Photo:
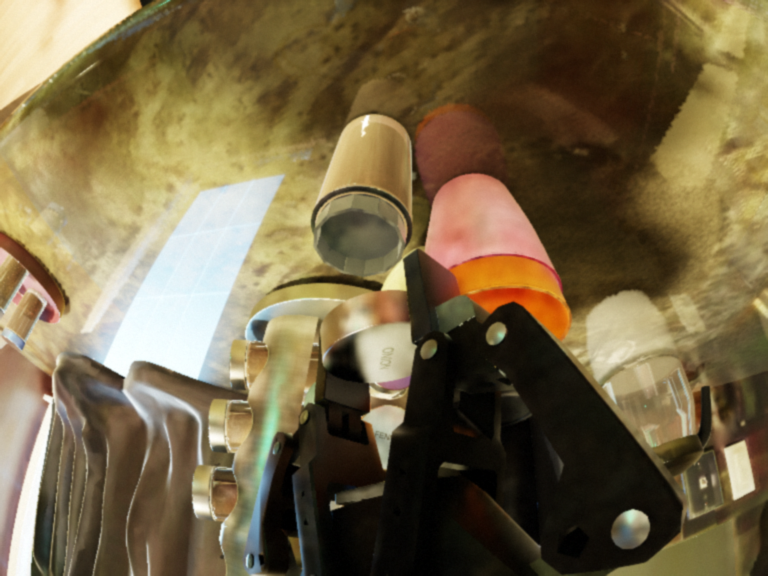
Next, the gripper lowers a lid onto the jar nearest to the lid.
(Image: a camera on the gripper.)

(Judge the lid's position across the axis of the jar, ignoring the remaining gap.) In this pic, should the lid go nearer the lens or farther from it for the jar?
Nearer

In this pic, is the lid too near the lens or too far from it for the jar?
Too far

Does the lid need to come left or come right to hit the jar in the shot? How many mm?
Left, 11.8 mm

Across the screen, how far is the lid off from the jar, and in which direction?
11.8 mm to the right

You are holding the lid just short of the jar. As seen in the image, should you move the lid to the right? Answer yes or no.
No

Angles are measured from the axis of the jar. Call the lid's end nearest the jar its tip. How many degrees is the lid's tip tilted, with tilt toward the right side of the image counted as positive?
-12.4°
